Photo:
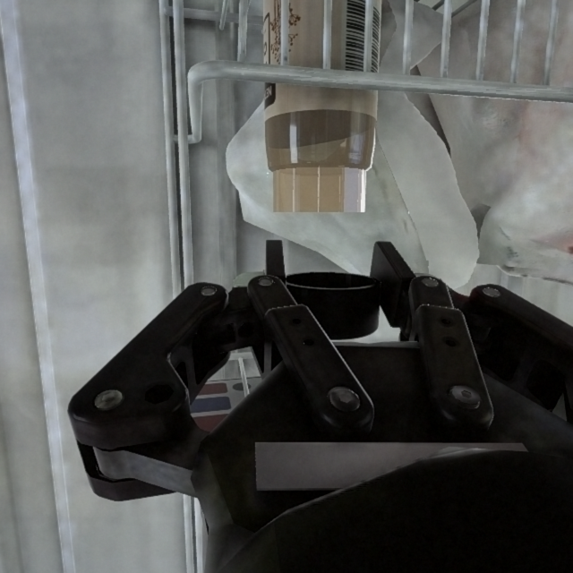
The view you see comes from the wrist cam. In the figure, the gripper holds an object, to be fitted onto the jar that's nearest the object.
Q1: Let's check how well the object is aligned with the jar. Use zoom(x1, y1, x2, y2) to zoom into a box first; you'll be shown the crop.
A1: zoom(210, 170, 400, 360)
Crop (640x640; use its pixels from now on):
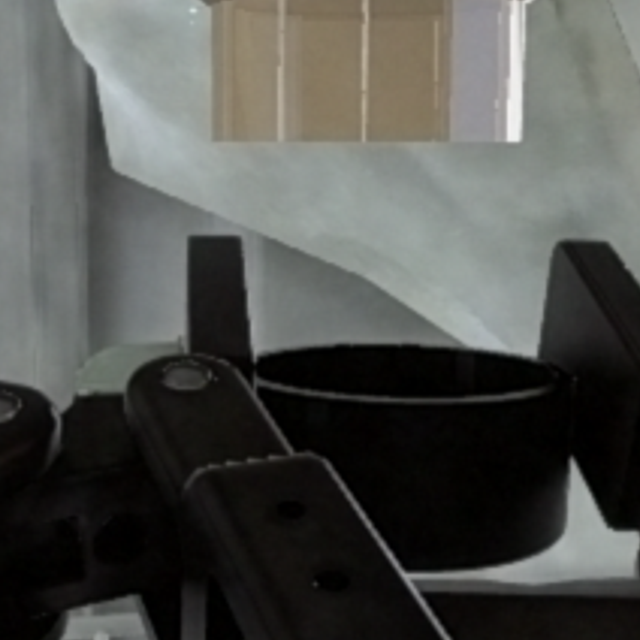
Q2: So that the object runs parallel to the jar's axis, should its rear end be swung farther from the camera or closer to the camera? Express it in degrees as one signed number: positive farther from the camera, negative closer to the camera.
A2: 0.3
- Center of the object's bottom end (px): [399, 368]
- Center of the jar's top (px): [363, 143]
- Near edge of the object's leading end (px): [401, 402]
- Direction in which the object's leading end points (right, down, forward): [0.01, -0.98, -0.19]
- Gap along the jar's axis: 28.2 mm
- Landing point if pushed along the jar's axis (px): [407, 144]
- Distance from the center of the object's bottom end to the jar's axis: 5.5 mm
